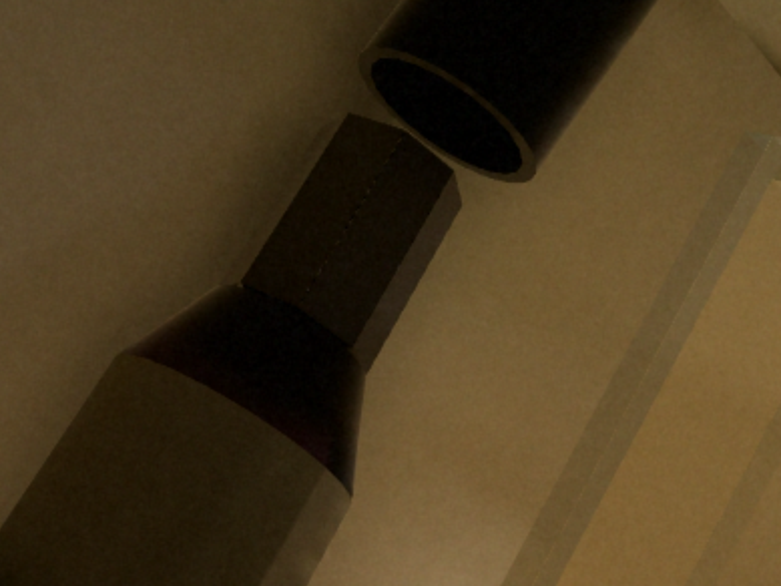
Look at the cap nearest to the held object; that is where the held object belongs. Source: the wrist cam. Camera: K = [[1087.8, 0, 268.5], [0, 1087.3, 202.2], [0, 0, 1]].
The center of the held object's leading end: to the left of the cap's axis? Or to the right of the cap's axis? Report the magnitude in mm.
1.4 mm left
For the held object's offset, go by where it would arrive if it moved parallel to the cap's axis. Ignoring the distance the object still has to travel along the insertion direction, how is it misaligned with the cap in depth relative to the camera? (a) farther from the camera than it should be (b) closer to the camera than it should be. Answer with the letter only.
a
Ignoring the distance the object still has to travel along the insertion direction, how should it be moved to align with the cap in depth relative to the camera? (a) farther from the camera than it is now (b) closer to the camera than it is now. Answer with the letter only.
b
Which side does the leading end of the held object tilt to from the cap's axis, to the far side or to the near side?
far side
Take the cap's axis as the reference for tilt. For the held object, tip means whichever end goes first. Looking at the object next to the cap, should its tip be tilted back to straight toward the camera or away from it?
Its tip should be tilted back toward the camera.
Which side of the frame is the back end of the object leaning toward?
Right
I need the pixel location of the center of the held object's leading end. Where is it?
(391, 166)
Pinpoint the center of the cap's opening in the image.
(444, 117)
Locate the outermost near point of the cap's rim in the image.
(464, 91)
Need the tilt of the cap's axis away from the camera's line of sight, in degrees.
71
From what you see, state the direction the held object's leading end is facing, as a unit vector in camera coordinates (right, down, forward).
[0.51, -0.78, 0.36]
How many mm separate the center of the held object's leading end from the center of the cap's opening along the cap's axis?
6.0 mm
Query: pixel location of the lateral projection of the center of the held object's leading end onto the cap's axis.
(410, 163)
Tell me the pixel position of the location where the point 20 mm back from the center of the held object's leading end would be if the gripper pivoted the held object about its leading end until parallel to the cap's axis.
(276, 322)
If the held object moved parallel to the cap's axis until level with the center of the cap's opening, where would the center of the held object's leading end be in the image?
(423, 121)
